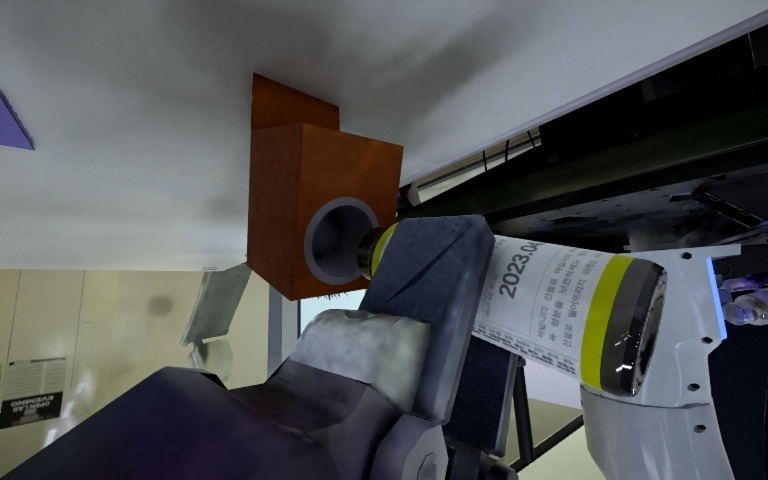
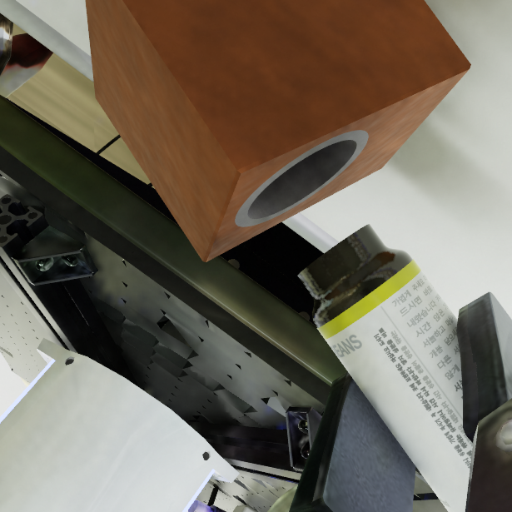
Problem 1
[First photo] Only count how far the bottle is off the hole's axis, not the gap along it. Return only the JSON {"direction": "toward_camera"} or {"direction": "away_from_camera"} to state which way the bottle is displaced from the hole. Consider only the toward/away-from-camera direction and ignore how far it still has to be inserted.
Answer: {"direction": "away_from_camera"}

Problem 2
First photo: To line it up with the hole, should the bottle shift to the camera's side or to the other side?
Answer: the camera's side

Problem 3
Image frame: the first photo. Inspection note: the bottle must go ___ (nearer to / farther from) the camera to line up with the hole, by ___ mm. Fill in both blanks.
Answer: Nearer to, 4.0 mm

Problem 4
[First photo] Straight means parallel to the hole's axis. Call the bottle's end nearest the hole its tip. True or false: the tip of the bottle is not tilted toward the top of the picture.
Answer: True

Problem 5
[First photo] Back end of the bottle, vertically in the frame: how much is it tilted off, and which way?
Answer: 3°, up
